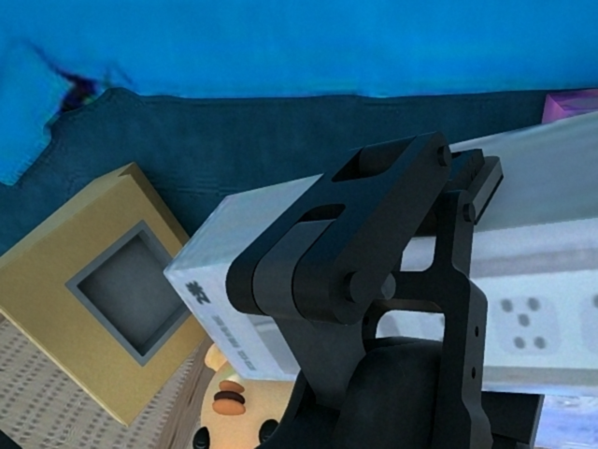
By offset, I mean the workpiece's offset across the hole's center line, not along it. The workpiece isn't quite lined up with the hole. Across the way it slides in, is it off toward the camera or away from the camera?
toward

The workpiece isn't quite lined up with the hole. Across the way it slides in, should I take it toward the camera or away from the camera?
away

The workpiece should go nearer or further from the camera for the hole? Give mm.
Further, 20 mm.

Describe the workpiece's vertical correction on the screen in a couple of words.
Move it down

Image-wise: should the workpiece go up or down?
Down

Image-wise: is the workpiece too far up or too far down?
Too far up

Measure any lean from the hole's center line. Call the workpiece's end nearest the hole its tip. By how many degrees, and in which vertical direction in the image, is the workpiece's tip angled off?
9.6° down

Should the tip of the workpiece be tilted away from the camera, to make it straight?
Yes
